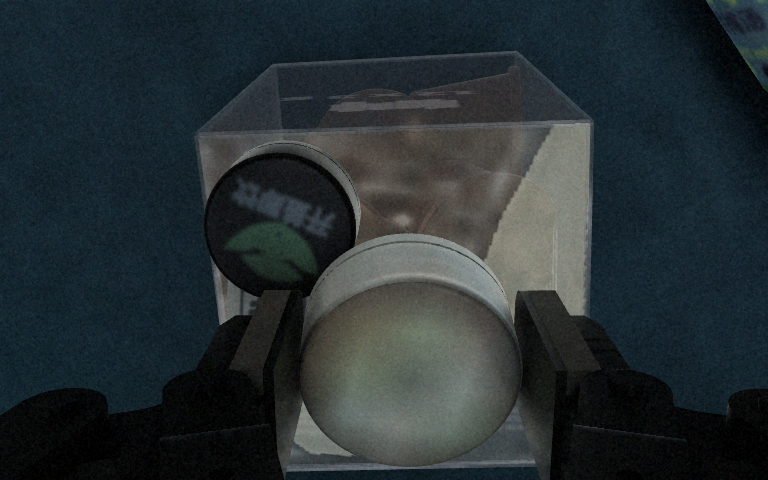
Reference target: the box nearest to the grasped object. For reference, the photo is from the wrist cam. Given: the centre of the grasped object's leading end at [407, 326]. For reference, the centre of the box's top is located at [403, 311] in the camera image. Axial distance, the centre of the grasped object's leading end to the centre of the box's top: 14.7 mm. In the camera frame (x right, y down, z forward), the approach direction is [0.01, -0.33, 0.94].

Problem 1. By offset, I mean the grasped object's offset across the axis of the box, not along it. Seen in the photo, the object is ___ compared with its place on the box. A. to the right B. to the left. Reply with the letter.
A
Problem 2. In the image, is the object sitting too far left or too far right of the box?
Right
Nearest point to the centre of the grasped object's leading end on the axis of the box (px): [404, 342]
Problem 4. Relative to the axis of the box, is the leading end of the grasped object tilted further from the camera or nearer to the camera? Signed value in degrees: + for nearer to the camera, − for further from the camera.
5
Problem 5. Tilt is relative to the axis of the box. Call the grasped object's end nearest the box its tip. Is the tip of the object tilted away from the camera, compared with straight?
No
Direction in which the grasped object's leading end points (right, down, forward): [-0.01, -0.42, 0.91]
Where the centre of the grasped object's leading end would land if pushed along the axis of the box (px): [406, 297]
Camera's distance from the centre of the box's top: 17.8 cm
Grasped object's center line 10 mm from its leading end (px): [408, 354]
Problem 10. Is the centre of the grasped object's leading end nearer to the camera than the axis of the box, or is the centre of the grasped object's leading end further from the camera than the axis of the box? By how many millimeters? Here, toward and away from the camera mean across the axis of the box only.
3.5 mm nearer
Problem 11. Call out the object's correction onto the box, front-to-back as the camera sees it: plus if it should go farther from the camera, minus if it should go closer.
+3.5 mm
